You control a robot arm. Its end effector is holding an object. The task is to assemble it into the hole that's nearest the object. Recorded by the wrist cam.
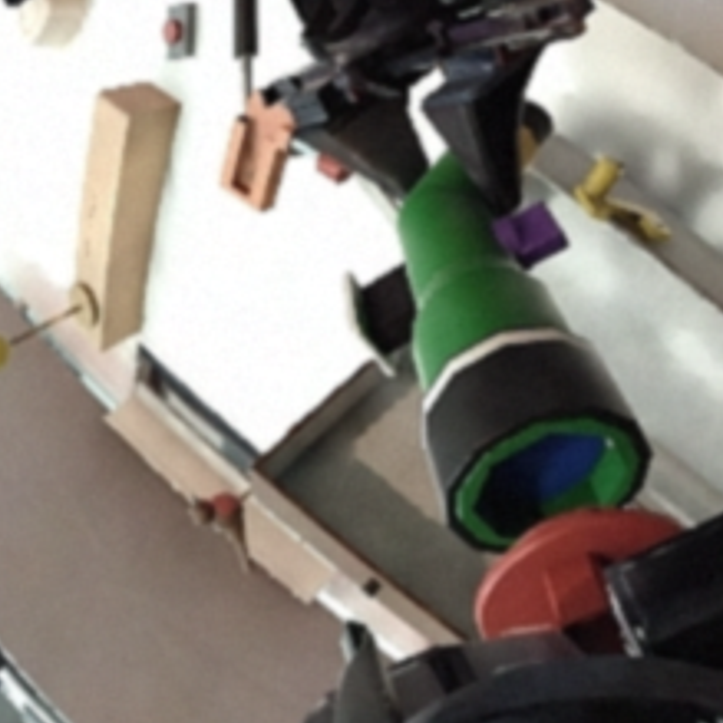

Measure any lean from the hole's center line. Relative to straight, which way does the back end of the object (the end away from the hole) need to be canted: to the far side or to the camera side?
Far side

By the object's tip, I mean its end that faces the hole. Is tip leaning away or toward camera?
away

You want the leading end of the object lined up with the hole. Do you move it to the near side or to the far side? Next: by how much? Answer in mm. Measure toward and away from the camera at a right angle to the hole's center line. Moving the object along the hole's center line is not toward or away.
Far side, 1 mm

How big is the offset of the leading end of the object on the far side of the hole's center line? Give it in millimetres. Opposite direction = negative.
-1

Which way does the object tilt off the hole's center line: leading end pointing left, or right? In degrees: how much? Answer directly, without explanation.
Right, 3°

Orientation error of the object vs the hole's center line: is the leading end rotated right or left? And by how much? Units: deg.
Right, 3°
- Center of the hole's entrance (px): (551, 489)
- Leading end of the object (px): (579, 560)
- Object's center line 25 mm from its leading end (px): (607, 638)
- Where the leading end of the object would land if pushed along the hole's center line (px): (549, 489)
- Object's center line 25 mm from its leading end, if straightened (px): (615, 642)
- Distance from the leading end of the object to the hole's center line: 1 mm
